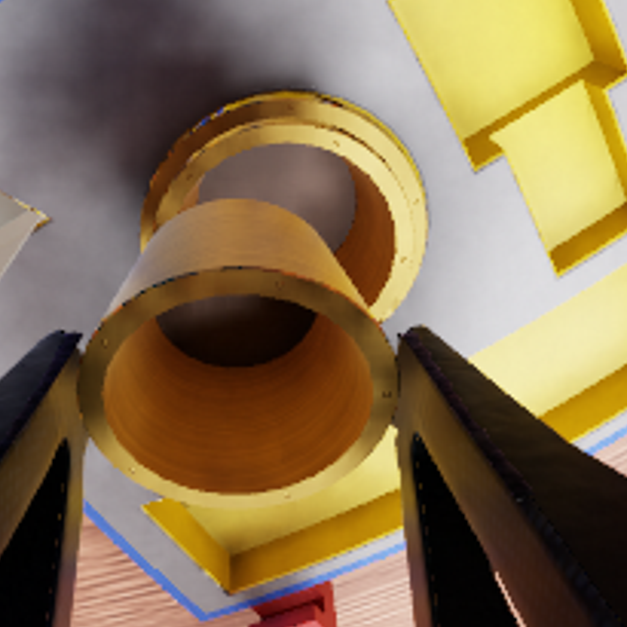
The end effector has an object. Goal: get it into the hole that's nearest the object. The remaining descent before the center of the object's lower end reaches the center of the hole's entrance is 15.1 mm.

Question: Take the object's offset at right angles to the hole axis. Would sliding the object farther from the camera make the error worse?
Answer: No

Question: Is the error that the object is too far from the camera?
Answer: No

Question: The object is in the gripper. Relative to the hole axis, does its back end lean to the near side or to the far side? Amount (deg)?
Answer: 4° to the far side

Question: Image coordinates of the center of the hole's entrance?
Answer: (284, 252)

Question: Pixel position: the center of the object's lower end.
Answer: (235, 289)

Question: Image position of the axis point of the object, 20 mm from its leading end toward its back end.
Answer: (237, 361)

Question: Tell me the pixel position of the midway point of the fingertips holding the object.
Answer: (237, 365)

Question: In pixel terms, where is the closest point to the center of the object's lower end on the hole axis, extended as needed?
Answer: (290, 290)
